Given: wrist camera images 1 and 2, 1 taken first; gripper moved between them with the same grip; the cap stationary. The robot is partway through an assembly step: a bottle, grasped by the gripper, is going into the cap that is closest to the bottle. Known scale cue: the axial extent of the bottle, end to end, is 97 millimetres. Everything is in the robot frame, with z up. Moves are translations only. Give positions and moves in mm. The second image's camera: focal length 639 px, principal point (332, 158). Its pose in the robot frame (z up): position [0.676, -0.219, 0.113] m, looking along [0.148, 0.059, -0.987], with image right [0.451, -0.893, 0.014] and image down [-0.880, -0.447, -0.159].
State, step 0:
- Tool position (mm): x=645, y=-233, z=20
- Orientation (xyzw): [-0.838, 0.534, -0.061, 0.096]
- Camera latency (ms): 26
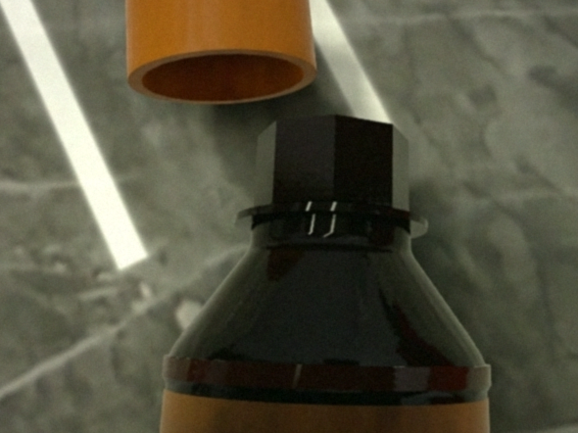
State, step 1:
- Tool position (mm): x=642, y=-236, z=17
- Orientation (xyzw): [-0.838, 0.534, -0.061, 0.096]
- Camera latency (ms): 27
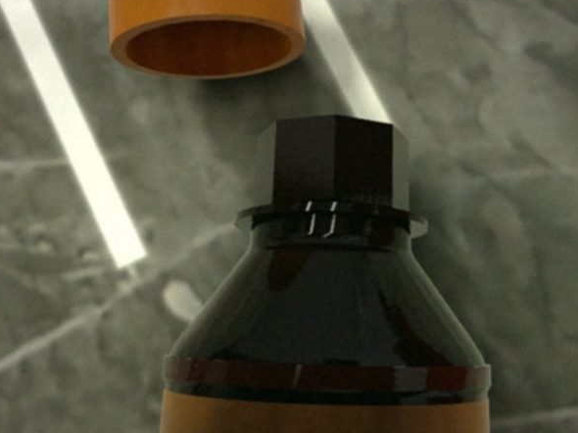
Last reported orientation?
[-0.838, 0.534, -0.061, 0.096]
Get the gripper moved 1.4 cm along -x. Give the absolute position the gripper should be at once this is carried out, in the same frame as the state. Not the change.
x=628, y=-236, z=17
